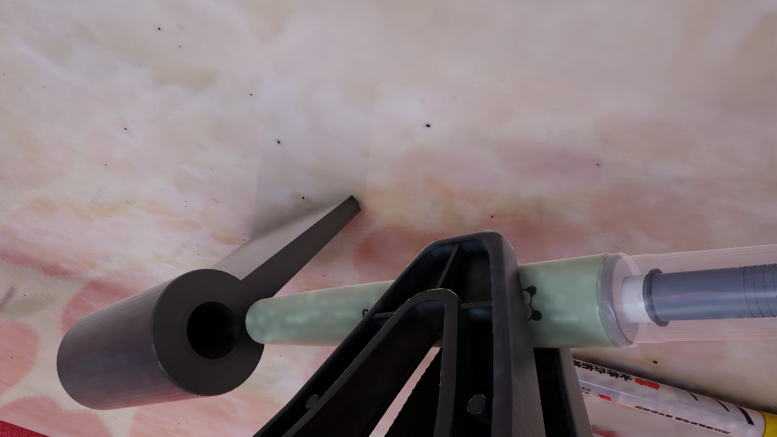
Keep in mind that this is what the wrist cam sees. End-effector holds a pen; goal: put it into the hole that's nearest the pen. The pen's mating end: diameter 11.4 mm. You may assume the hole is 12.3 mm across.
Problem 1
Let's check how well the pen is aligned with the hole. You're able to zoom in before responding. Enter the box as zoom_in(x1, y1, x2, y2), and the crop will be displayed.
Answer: zoom_in(170, 190, 410, 430)
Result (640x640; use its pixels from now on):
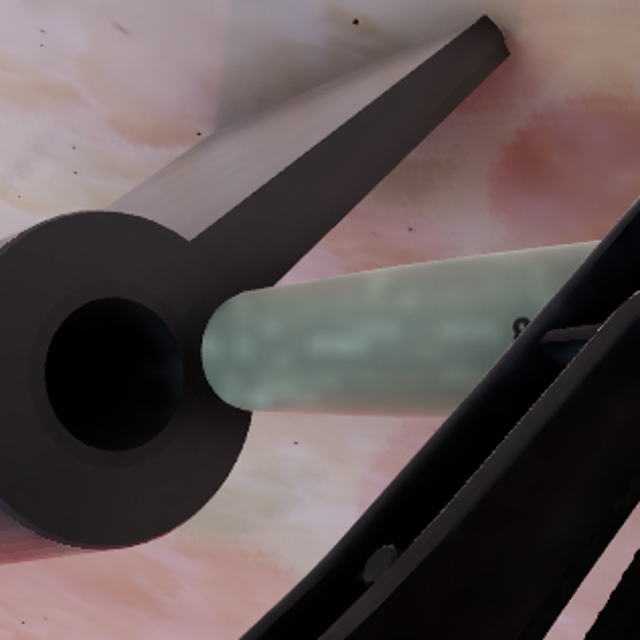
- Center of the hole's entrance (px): [116, 373]
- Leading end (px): [244, 350]
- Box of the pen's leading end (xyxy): [193, 292, 292, 410]
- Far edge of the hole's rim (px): [181, 356]
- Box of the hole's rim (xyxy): [45, 297, 183, 450]
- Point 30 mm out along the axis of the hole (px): [351, 309]
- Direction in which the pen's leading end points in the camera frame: [-0.72, 0.16, 0.68]
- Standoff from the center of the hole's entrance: 4.0 mm
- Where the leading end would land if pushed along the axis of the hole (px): [216, 358]
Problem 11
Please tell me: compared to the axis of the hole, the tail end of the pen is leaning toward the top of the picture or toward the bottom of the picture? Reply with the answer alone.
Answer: Down
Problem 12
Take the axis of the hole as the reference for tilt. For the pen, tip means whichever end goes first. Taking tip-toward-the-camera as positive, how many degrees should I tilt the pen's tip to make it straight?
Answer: 3 degrees
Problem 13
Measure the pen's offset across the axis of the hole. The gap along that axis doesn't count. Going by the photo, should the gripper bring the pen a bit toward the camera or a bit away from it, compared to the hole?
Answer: A bit toward the camera, 9.5 mm.
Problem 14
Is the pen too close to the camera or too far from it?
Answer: Too far
